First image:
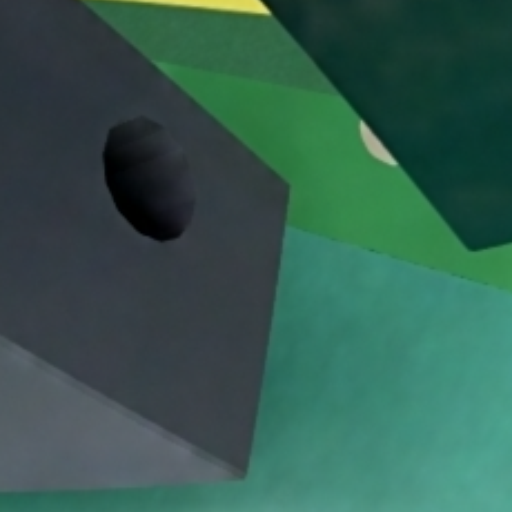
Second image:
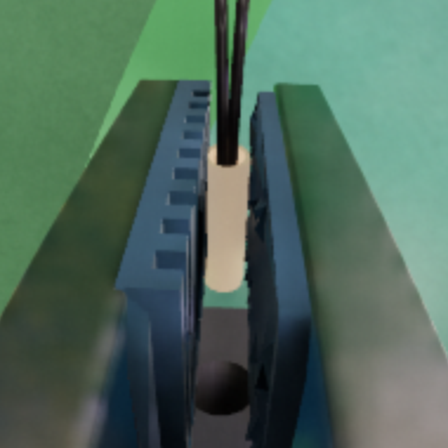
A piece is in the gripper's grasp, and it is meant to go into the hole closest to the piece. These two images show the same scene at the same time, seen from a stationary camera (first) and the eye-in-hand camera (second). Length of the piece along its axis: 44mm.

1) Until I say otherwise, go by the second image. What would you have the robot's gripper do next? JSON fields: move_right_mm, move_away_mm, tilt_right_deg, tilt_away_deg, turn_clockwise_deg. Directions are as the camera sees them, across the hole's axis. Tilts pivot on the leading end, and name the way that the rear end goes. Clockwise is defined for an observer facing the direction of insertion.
{"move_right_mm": 0.0, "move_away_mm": -4.4, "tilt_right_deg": 0, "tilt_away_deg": 5, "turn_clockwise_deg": 0}
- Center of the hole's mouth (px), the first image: [151, 177]
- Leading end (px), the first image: [374, 136]
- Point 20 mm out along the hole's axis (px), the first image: [342, 105]
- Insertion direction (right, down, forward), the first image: [-0.68, 0.31, 0.66]
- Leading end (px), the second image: [223, 283]
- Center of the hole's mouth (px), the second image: [221, 387]
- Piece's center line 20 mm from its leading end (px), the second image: [226, 175]
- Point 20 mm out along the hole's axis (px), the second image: [222, 304]
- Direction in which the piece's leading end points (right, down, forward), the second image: [-0.03, 0.84, 0.54]
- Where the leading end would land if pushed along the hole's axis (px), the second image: [221, 367]
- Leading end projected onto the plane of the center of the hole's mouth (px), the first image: [183, 202]
